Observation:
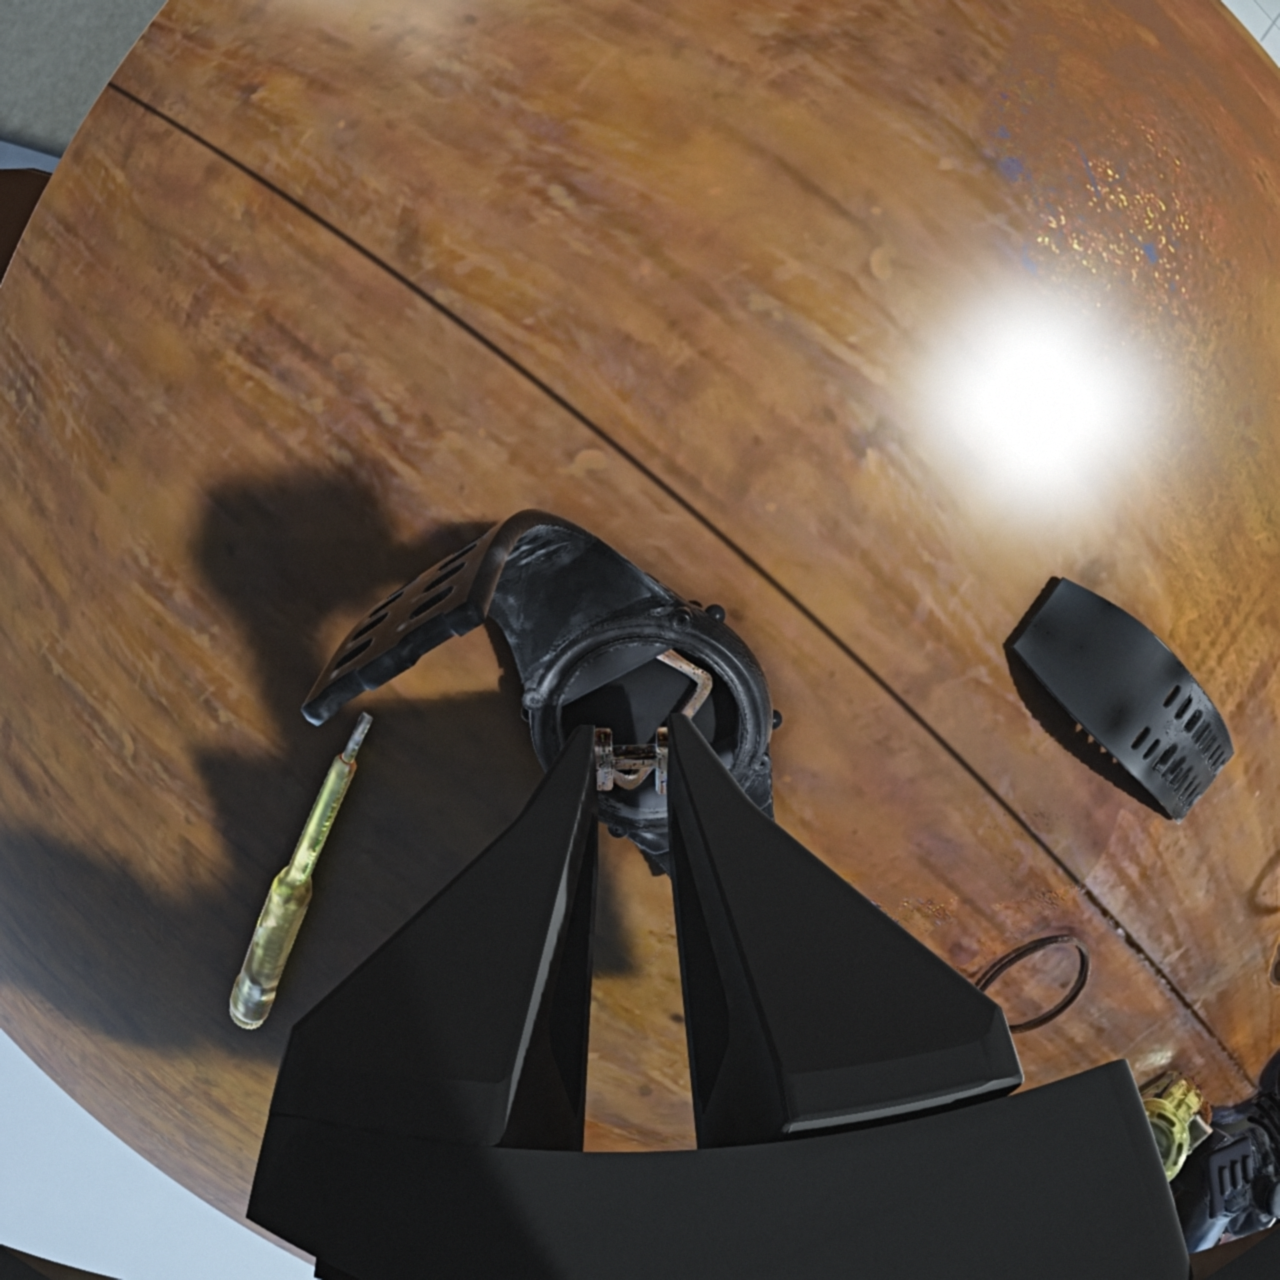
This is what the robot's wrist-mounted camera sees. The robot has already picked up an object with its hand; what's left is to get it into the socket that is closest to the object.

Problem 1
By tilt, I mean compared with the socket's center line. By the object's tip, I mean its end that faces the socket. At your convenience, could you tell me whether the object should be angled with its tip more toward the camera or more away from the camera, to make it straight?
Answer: Away
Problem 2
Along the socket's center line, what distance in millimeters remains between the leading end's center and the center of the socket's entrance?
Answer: 10 mm
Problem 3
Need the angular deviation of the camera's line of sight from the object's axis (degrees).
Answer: 45.8°
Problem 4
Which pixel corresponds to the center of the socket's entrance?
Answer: (647, 734)
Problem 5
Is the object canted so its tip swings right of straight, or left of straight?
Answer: Left
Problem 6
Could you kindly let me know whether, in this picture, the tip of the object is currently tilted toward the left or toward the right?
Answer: The tip is tilted toward the left.
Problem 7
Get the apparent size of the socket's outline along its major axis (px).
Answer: 189 px
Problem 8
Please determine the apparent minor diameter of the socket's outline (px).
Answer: 170 px
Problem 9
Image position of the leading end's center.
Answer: (634, 754)
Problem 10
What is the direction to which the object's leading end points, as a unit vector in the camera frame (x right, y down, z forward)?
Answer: [-0.01, -0.59, 0.81]
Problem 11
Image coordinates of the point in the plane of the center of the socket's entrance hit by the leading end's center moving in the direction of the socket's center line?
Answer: (638, 732)
